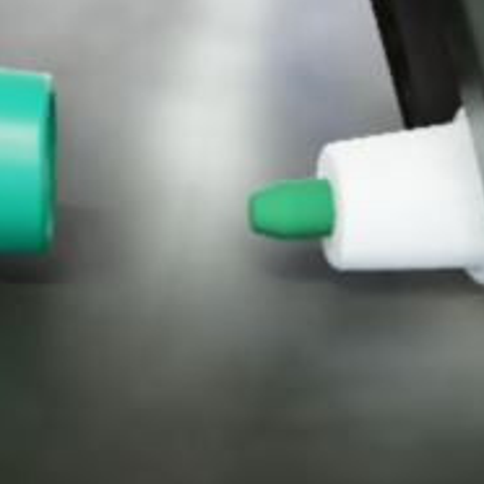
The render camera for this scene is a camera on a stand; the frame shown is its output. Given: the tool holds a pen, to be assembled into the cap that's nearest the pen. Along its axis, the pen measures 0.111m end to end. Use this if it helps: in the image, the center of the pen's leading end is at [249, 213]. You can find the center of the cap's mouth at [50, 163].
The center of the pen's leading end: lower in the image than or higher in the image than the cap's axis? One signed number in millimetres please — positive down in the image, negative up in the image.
4
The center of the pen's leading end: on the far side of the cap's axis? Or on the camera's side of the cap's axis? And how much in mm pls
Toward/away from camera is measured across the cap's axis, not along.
Can't tell exactly from this view: probably between 5 mm to the camera's side and 7 mm to the far side. I'd look again from closer, or from another side.
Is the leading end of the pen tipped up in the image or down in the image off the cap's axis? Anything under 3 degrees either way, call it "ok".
down
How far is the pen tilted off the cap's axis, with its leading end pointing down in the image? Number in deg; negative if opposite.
5
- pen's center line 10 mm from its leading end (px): [361, 204]
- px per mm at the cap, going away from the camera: 0.9
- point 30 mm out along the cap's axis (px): [382, 170]
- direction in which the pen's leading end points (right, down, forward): [-1.00, 0.05, -0.05]
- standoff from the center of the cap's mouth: 17 mm
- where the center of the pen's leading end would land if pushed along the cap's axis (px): [46, 207]
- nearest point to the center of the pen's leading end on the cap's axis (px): [246, 168]
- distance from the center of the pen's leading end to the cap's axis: 5 mm
